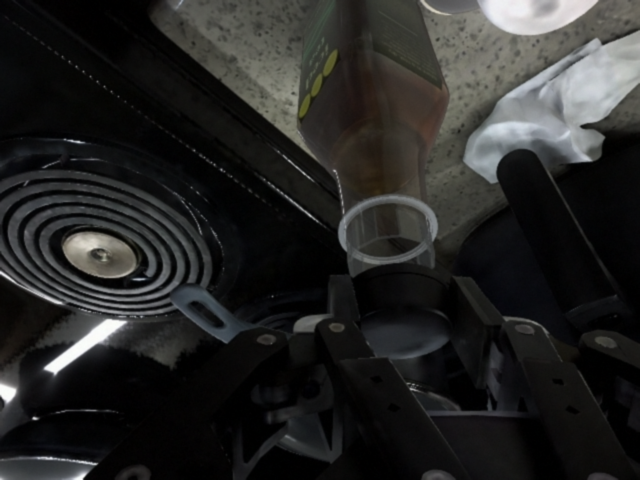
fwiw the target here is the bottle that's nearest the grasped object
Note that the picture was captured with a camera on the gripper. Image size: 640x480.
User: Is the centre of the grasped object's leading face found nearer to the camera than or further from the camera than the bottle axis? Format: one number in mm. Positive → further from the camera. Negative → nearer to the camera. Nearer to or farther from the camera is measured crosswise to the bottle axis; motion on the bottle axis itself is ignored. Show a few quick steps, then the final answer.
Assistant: Leading end at (394, 293), bottle at (391, 264)
Gap along the axis ≈ 8.5 mm
Pushed straight on, it lands at (392, 275)
Its miss has a component of 10.8 px further from the camera
Scale that way ≈ 1.64 px/mm
Offset = 10.8 / 1.64 = 6.6 mm
Answer: 6.6

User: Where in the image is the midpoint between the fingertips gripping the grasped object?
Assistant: (396, 300)

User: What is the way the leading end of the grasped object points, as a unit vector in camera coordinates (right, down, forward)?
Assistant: [-0.01, -0.75, 0.66]

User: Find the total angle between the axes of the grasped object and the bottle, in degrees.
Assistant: 2°
